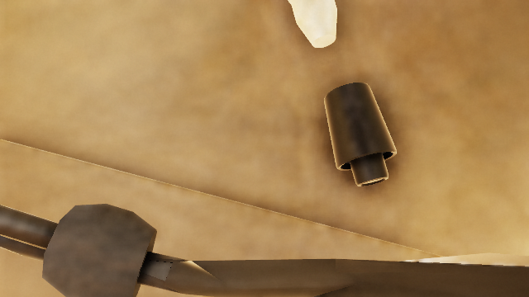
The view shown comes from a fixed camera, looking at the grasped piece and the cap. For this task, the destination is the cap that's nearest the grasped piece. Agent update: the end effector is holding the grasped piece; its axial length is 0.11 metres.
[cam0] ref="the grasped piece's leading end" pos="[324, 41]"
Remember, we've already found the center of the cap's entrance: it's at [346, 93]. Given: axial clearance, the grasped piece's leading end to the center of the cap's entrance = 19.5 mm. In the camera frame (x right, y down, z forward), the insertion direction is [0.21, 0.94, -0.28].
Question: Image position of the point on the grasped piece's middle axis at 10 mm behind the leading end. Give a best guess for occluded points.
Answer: [316, 16]
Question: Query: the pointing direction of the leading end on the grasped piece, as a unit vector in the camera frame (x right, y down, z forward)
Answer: [0.22, 0.94, -0.27]
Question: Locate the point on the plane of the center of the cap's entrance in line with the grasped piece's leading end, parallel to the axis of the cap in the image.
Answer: [339, 93]
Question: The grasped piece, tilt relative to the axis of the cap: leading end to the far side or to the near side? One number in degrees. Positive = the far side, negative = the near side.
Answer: 0.3
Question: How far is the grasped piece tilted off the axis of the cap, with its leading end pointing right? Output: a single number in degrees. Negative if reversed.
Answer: 0.1
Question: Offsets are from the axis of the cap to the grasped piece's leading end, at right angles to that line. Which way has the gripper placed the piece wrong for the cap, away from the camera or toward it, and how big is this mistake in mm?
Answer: Toward the camera, 2.1 mm.
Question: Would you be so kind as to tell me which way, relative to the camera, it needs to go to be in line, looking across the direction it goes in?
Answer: Away from the camera
